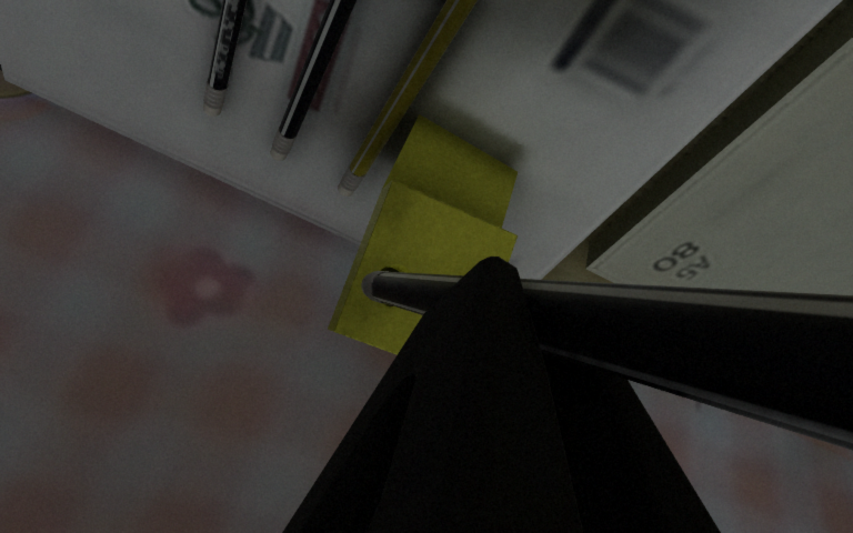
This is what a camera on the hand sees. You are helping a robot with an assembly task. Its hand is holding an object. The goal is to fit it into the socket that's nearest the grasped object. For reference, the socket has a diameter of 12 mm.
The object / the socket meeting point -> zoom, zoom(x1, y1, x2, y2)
zoom(290, 210, 450, 370)
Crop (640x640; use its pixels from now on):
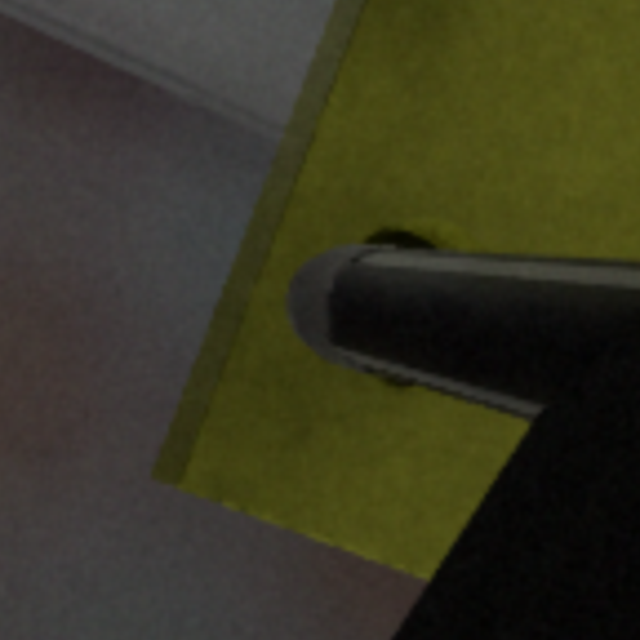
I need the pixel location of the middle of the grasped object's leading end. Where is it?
(335, 302)
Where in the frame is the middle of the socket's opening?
(423, 305)
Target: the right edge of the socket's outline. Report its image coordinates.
(508, 305)
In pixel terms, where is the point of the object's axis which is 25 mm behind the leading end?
(425, 318)
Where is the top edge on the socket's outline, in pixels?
(424, 217)
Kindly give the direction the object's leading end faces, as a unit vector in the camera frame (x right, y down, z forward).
[-0.28, 0.00, 0.96]
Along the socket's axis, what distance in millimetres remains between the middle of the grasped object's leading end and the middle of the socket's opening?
Hard to tell from nearly end-on: roughly 1 to 18 mm. A look from the side would settle it.
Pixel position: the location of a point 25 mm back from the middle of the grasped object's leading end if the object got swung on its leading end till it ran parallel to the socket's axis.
(426, 289)
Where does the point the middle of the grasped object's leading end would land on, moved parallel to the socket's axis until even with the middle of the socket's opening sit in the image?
(301, 307)
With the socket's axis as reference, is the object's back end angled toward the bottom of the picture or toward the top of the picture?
down
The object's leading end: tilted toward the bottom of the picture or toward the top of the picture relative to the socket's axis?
up
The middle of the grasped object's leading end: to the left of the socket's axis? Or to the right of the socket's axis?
left
